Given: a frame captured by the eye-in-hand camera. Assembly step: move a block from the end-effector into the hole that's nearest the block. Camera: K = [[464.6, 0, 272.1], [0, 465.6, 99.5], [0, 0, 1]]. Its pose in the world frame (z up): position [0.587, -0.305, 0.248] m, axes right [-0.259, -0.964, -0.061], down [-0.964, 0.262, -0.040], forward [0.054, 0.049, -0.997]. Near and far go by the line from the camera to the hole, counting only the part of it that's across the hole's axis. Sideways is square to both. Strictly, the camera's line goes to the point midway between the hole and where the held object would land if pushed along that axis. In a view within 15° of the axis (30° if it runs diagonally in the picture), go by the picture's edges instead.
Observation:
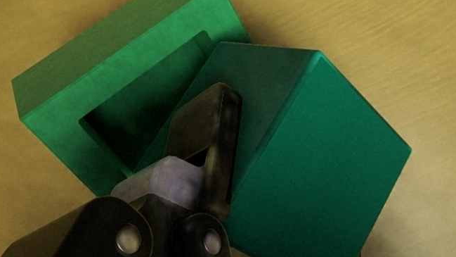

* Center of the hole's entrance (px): (183, 127)
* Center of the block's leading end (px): (230, 143)
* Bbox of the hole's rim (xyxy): [76, 28, 267, 217]
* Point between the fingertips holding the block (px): (270, 141)
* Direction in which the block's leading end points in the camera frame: [-0.59, -0.15, 0.79]
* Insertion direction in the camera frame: [-0.51, -0.32, 0.80]
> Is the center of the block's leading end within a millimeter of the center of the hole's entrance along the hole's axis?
No
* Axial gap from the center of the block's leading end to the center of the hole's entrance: 18.3 mm
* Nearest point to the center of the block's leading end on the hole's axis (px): (203, 148)
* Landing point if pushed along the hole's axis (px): (209, 124)
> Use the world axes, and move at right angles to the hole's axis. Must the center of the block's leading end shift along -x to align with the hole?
No
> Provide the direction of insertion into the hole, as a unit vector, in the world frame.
[0.49, 0.45, -0.75]
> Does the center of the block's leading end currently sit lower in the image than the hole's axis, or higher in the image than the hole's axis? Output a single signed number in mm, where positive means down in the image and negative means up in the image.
-7.6
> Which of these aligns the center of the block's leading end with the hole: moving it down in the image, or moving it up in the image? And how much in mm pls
7.6 mm down
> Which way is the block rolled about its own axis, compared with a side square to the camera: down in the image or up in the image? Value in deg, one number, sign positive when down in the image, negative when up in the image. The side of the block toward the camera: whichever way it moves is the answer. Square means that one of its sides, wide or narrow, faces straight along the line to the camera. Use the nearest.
-10
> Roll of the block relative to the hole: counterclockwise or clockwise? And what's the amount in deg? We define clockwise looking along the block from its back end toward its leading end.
16° counterclockwise
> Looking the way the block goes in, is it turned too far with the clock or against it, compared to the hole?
Against it
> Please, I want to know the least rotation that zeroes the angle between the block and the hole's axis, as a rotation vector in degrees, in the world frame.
[-5, -6, -7]
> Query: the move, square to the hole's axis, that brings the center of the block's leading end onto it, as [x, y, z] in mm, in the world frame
[0.9, 8.5, 5.6]
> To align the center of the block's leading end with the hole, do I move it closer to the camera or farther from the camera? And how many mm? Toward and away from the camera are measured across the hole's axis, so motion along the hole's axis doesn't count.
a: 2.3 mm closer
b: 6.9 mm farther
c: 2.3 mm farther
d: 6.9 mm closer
d
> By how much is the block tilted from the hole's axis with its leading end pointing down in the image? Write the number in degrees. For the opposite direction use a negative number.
10
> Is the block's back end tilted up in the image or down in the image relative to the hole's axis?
Up
